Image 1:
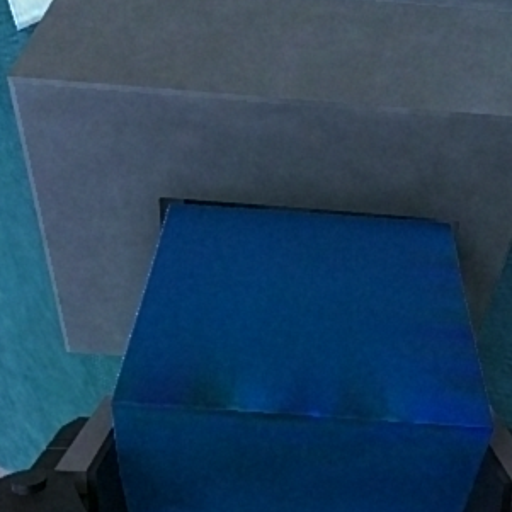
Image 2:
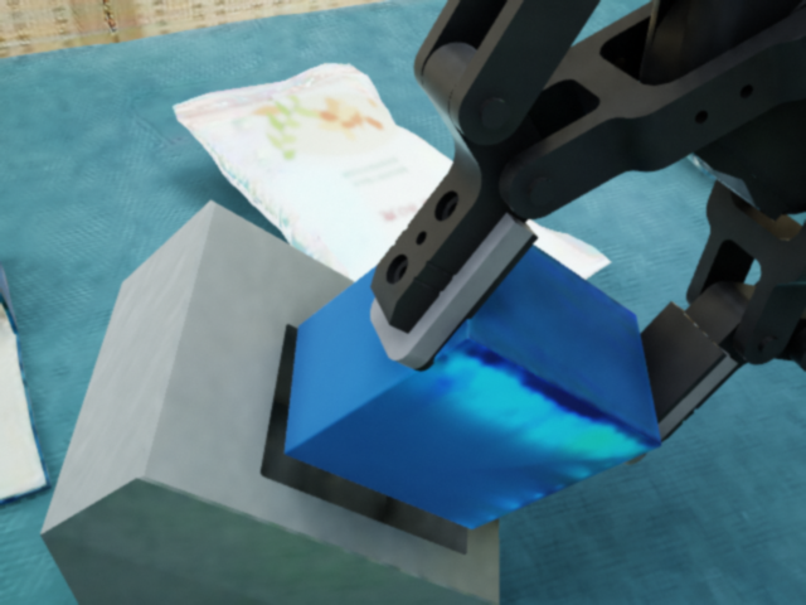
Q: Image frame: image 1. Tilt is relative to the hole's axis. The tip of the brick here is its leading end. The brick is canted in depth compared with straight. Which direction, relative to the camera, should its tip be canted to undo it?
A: Toward the camera

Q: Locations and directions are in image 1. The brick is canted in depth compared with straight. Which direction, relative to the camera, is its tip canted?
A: Away from the camera

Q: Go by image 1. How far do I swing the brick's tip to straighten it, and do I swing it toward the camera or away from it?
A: 4°, toward the camera

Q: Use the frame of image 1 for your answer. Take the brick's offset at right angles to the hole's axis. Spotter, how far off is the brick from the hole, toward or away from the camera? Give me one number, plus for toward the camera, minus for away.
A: +2.6 mm

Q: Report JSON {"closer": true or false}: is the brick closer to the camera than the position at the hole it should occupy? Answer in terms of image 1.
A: {"closer": true}

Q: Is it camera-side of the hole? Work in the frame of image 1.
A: Yes.
